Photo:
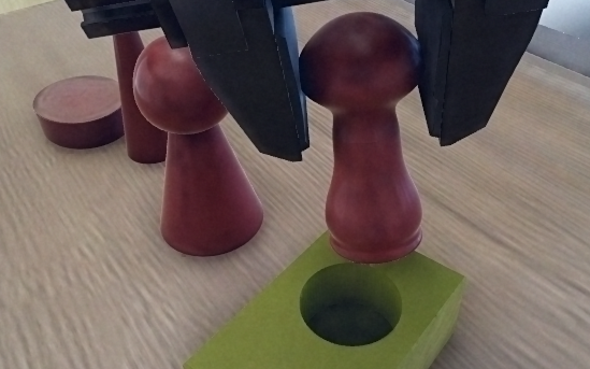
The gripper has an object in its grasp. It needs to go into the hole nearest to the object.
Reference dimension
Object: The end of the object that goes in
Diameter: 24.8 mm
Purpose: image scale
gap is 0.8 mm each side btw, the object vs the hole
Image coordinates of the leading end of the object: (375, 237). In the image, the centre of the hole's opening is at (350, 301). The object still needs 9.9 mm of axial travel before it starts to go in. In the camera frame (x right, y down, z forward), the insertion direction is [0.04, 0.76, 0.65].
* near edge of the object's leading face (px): (373, 266)
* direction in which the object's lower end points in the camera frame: [0.14, 0.86, 0.48]
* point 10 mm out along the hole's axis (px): (351, 276)
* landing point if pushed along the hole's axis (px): (373, 262)
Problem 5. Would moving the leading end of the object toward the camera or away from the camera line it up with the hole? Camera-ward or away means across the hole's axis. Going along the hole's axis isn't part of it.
toward
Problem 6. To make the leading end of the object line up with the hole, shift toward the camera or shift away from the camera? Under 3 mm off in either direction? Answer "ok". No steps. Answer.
toward
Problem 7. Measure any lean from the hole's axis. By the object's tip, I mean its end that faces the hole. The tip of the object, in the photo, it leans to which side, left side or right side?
right
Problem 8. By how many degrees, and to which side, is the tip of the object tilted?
7° to the right
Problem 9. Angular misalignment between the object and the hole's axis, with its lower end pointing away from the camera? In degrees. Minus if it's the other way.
-10
